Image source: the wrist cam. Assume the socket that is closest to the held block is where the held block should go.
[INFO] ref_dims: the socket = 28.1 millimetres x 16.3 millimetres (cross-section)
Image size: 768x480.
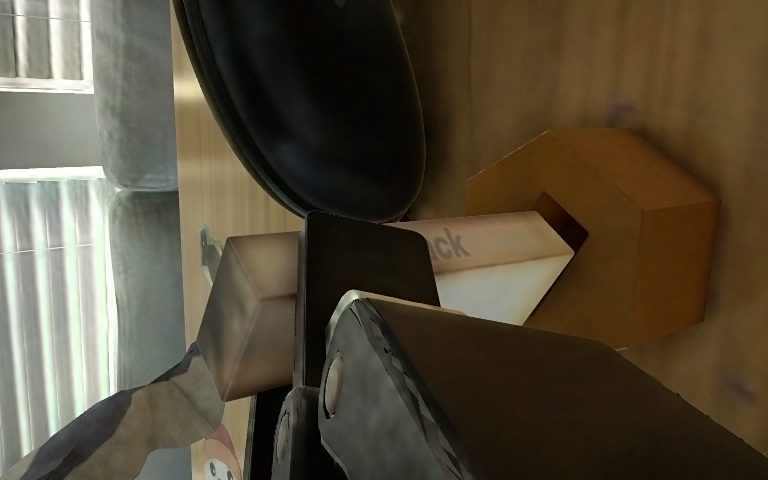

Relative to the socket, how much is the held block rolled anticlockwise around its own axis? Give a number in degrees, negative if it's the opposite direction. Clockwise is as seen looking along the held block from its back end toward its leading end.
-2
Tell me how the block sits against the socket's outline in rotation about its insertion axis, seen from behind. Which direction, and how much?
Clockwise, 2 degrees
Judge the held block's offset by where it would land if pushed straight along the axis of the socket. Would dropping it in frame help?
No
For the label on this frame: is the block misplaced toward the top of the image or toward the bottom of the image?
Bottom
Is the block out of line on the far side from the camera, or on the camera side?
On the camera side, 2.3 mm.
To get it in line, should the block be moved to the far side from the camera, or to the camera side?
To the far side from the camera, 2.3 mm.
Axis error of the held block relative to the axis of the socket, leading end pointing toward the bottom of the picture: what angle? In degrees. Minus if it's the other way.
1
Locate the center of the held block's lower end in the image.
(527, 271)
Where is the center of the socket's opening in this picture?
(537, 255)
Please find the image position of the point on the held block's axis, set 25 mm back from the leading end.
(448, 285)
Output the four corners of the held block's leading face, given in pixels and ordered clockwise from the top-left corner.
(536, 209), (577, 252), (518, 331), (484, 288)
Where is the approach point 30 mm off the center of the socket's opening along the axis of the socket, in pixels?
(446, 272)
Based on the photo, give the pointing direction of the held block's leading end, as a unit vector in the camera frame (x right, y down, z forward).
[0.80, -0.08, 0.60]
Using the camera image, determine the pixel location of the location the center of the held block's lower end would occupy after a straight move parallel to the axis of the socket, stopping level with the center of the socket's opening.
(547, 267)
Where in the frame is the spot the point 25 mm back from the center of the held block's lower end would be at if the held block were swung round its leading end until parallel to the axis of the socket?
(448, 287)
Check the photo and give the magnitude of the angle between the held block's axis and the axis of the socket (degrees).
1
